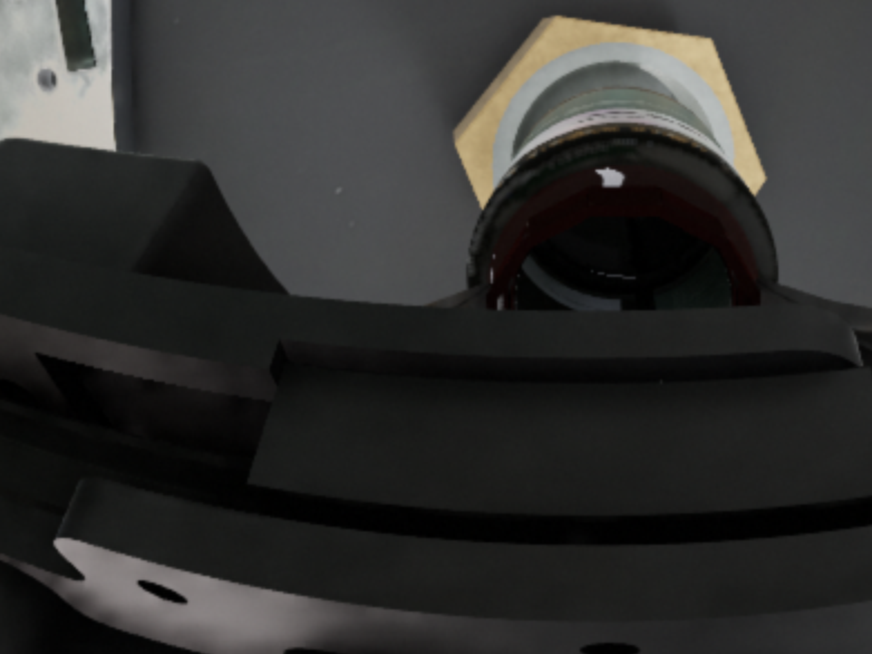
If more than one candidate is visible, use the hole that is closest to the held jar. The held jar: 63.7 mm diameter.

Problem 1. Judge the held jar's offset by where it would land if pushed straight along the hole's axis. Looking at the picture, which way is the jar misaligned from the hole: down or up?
Down
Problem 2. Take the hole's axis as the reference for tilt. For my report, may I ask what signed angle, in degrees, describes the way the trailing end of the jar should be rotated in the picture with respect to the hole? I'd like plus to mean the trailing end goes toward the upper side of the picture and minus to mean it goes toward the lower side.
+3.5°
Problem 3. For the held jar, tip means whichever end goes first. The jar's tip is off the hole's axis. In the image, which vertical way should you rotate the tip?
Down
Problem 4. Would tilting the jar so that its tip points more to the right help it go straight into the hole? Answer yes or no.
no
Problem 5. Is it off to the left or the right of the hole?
left
